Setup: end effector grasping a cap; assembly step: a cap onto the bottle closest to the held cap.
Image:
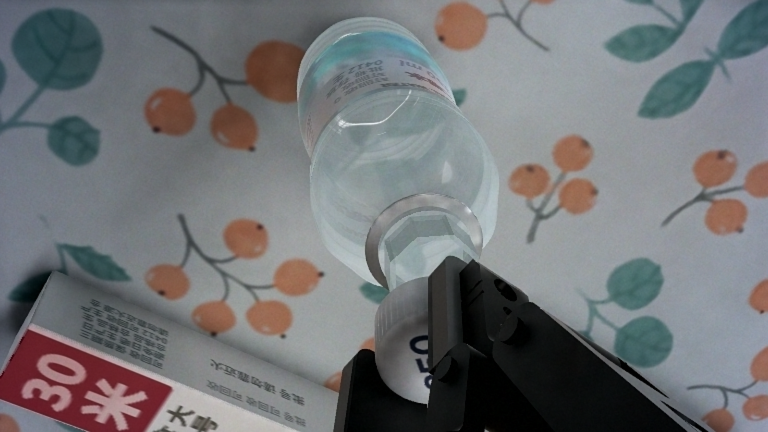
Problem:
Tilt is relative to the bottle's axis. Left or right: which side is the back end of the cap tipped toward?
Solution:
Left
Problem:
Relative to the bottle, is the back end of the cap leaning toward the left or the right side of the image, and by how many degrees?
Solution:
Toward the left side, 6 degrees
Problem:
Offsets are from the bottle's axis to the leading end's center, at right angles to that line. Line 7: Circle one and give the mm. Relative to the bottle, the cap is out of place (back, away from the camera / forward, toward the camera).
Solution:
Back, away from the camera, 10 mm
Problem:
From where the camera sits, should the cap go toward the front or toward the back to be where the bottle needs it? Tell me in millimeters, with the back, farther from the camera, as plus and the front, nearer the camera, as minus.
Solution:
-10 mm
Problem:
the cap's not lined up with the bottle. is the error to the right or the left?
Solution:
to the left
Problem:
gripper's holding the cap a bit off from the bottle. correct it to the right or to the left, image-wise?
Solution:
to the right
